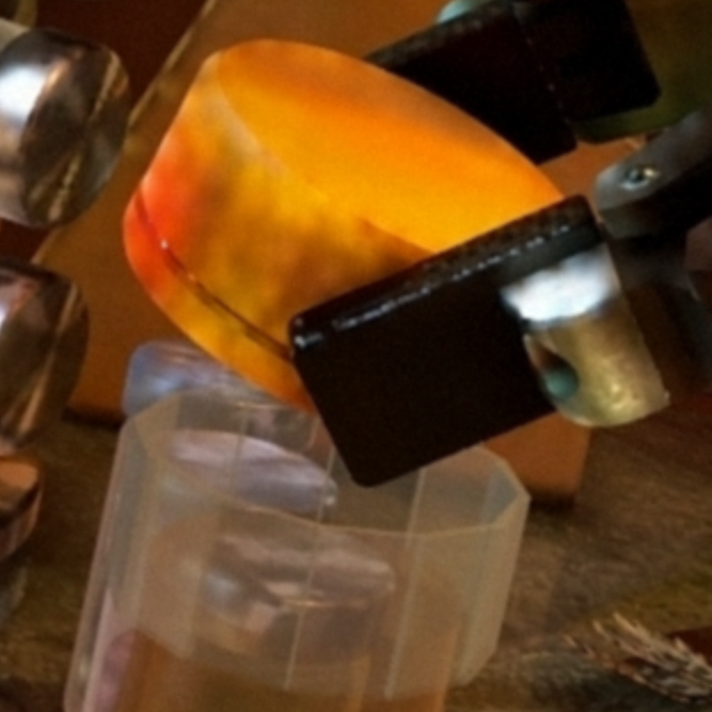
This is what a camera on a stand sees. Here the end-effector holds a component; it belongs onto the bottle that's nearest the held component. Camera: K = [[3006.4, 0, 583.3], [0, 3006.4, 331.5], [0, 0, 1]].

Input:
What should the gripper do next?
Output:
Tilt the component's upper end 15.7° to the left and 6.4° further from the camera, pivoting on its bottom. Shift the component 5.3 mm to the right and 10.8 mm nearer to the camera. Then push it straight on.
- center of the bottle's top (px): [333, 457]
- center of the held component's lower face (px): [316, 318]
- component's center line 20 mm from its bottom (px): [391, 181]
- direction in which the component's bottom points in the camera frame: [-0.47, 0.81, 0.35]
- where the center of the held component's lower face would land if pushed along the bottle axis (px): [296, 419]
